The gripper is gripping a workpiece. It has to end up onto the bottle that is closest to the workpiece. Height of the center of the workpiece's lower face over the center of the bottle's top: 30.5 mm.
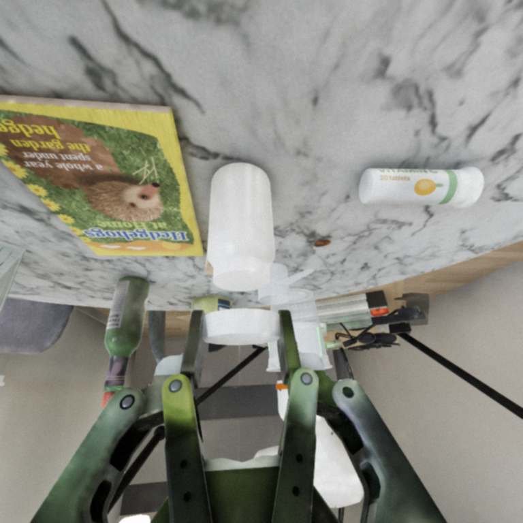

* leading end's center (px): (242, 318)
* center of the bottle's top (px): (241, 281)
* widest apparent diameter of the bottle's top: 57 px
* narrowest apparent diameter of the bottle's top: 21 px
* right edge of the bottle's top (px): (270, 281)
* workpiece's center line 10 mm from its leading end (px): (242, 334)
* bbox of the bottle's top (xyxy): [212, 270, 270, 291]
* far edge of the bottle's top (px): (241, 291)
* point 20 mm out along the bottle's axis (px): (241, 308)
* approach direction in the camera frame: [-0.04, -0.90, 0.44]
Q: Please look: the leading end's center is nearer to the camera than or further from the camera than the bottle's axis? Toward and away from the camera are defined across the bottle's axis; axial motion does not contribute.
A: nearer
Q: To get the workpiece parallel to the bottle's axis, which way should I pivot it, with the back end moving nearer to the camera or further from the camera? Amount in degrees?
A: nearer, 1.2°
